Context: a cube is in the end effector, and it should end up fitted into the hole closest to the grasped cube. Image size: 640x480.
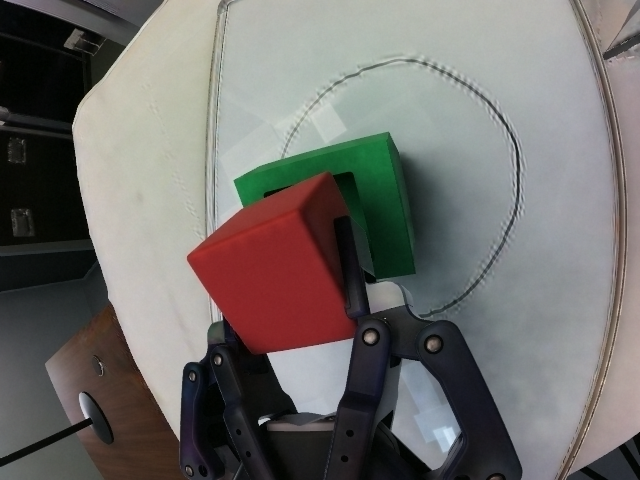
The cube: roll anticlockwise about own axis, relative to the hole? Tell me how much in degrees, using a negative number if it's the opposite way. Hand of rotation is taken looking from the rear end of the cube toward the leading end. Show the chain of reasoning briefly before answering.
Across its leading end, its midline runs from (282, 189) to (327, 278)
Matched to the hole, that would run from (289, 187) to (321, 279)
So it's rolled about 9° anticlockwise
=> 9

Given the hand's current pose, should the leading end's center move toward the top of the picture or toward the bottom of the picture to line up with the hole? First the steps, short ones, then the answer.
Leading end at (306, 236), hole at (319, 226)
Gap along the axis ≈ 22.3 mm
Pushed straight in, it lands at (317, 219)
Its miss has a component of 7.6 px toward the top of the picture
Scale that way ≈ 1.69 px/mm
Offset = 7.6 / 1.69 = 4.5 mm
=> down
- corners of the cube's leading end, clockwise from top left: (240, 208), (330, 169), (373, 264), (287, 289)
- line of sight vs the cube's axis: 30 deg
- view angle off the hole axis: 27 deg
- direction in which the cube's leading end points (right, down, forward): [0.21, -0.44, 0.87]
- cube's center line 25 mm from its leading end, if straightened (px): (289, 261)
